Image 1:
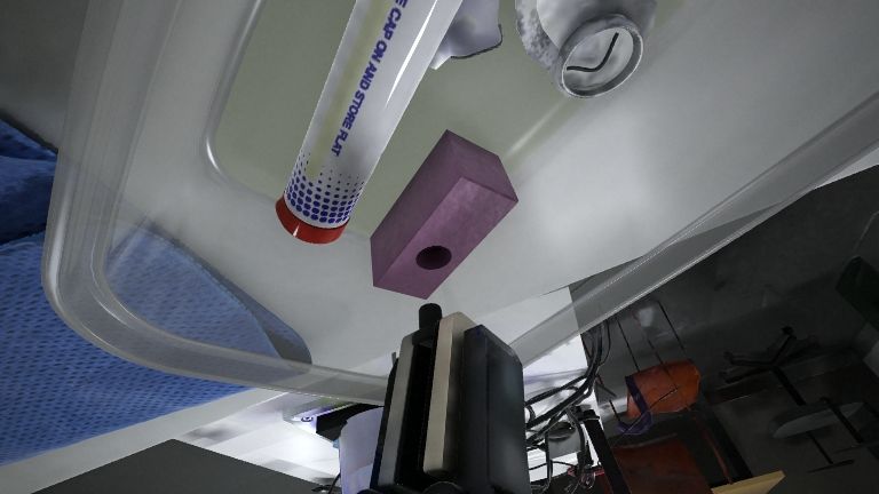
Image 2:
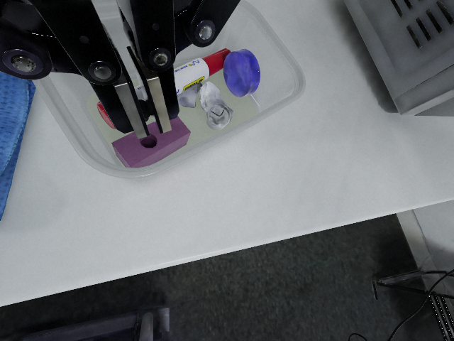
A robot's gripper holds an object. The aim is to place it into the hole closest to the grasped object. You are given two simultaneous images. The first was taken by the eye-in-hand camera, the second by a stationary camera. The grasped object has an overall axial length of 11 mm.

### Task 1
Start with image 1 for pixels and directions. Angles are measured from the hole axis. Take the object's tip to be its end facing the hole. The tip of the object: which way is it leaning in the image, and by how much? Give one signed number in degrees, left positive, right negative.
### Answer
-4°

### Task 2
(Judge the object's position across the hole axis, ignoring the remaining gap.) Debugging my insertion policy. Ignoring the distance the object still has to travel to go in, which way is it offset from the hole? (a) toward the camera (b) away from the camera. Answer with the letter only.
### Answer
a

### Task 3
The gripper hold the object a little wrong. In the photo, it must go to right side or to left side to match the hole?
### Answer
Right side

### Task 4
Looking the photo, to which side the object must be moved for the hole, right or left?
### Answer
Right

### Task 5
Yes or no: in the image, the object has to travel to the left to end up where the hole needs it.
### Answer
No
